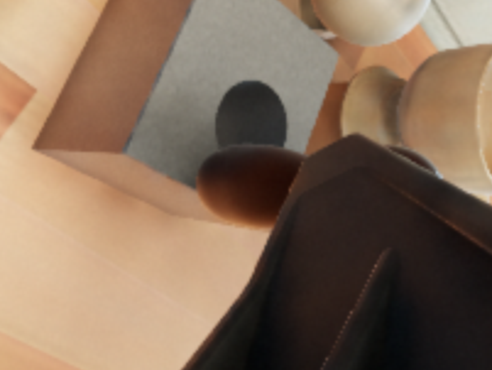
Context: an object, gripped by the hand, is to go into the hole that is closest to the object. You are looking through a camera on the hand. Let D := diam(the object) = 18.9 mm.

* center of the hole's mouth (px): (253, 126)
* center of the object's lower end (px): (227, 182)
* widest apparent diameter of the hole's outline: 92 px
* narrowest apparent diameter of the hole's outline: 72 px
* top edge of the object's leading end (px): (229, 147)
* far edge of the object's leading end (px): (259, 183)
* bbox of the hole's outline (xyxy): [215, 79, 287, 172]
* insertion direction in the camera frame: [-0.71, -0.01, 0.70]
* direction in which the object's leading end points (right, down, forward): [-0.53, 0.01, 0.85]
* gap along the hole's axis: 4.7 mm
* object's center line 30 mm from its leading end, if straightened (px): (313, 191)
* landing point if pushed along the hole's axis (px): (216, 181)

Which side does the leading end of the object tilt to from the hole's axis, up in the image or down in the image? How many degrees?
down, 0.7°

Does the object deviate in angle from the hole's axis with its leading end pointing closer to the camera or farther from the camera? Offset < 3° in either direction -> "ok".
farther

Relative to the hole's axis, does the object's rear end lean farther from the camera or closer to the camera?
closer

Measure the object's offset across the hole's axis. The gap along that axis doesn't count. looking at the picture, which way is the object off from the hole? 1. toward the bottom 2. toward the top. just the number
1

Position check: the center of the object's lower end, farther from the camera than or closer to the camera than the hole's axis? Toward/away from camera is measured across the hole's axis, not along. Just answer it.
closer
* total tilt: 13.3°
